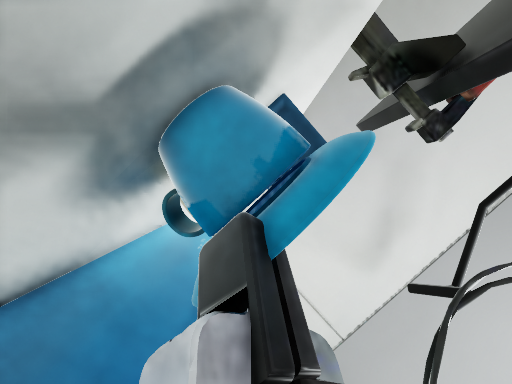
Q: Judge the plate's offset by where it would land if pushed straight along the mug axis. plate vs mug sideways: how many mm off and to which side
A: 1.1 mm, left
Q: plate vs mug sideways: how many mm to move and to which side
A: 1.1 mm, right
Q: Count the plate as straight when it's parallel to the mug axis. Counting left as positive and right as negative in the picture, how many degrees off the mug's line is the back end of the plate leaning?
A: -2°
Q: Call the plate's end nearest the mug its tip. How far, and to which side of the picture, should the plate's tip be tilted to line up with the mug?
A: 2° to the right
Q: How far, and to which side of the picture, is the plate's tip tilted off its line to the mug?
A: 2° to the left
